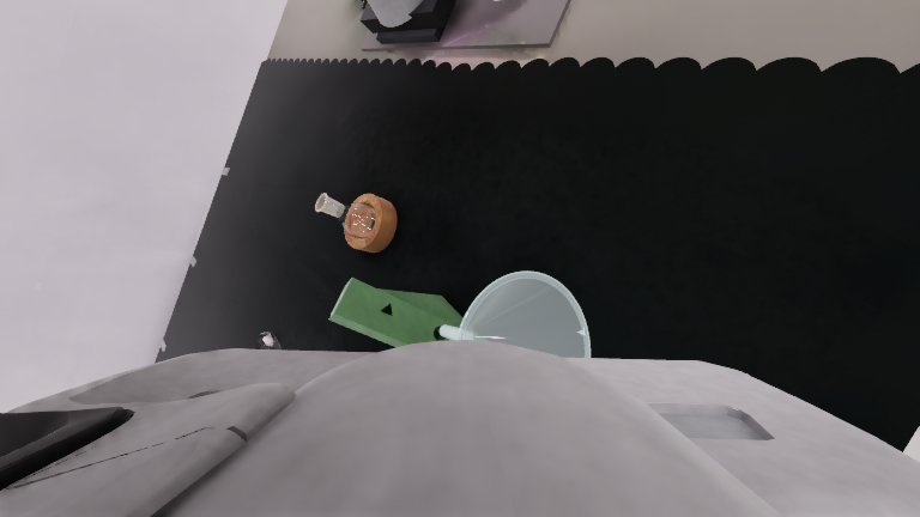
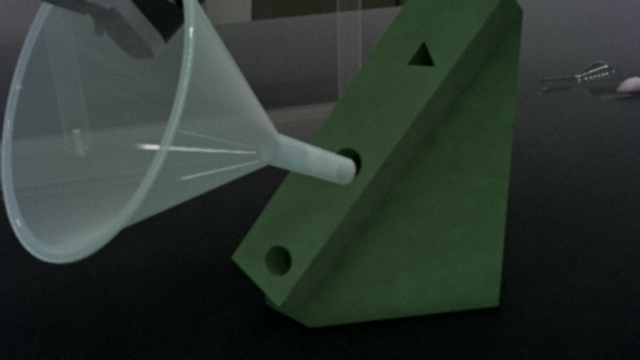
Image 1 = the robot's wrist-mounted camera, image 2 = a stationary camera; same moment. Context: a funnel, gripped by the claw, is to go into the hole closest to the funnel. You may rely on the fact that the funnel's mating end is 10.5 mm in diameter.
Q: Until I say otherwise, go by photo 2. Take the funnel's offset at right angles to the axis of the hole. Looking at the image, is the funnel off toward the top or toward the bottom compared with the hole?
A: It's off toward the bottom of the image.
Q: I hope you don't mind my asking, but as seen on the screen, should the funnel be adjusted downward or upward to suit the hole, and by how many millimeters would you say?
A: Upward, 3.0 mm
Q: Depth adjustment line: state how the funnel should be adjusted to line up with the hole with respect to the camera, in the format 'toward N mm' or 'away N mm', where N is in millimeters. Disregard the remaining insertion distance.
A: away 1.5 mm
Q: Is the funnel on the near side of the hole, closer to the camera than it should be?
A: Yes
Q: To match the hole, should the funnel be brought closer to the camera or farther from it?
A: Farther
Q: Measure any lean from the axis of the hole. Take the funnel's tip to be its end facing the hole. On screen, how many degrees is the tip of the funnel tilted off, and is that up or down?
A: 4.9°, down
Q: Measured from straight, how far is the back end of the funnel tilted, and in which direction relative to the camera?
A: 14.6°, away from the camera
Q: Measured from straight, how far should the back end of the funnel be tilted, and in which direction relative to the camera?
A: 14.6°, toward the camera
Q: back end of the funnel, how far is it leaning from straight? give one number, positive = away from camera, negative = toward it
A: +14.6°
